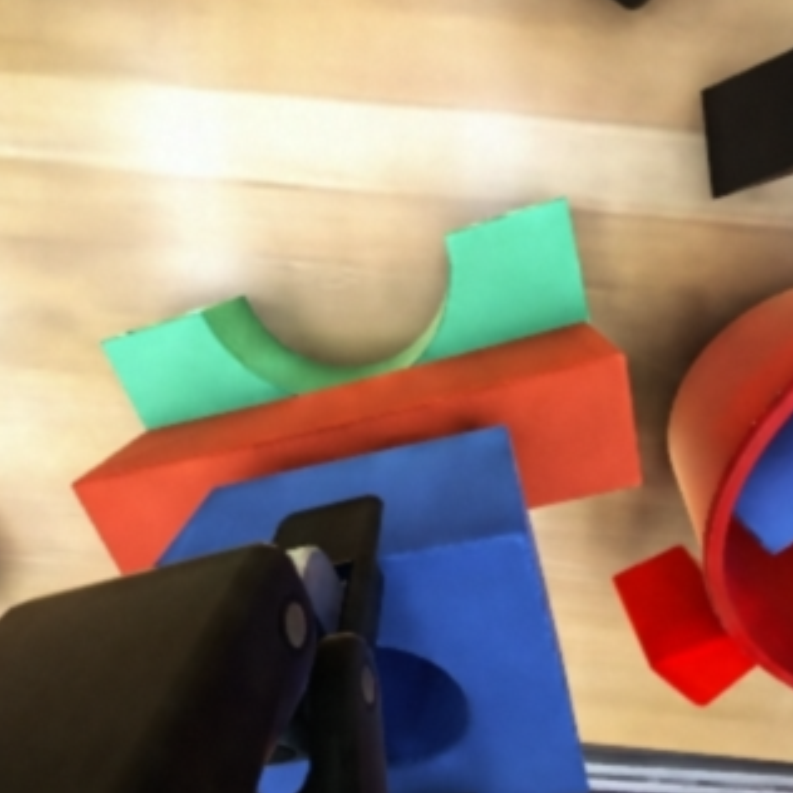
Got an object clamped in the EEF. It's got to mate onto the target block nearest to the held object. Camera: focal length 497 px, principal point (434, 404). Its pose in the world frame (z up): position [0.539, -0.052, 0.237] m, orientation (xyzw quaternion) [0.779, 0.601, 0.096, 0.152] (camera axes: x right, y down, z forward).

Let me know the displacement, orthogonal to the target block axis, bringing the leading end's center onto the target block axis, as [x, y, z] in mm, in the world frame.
[-25.2, -6.5, 0.0]
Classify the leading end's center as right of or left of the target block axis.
Right
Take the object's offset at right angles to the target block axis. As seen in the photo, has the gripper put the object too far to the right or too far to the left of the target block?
It has put it too far to the right.
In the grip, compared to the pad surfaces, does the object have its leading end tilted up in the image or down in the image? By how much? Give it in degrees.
0°
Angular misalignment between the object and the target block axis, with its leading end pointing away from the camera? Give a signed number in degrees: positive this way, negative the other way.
-5
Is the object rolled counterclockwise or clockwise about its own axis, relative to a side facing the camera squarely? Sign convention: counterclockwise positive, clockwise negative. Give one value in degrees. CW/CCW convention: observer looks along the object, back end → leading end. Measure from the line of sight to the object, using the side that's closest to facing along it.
24
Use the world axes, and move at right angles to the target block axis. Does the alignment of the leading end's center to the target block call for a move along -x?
Yes
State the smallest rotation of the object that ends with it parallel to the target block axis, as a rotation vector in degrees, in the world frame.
[-2, -4, 0]
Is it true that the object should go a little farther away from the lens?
No
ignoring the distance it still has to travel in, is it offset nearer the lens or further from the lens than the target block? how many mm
further from the lens, 18.9 mm
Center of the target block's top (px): (349, 488)
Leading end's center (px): (397, 571)
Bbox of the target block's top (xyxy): [65, 351, 646, 596]
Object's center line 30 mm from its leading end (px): (382, 673)
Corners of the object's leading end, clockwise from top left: (211, 486), (507, 421), (560, 646), (318, 681)
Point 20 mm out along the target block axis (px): (332, 533)
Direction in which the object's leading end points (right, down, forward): [0.05, -0.43, 0.90]
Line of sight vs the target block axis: 32°
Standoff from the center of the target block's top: 5.0 mm
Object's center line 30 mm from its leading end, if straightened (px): (383, 665)
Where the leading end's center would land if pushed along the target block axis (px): (399, 560)
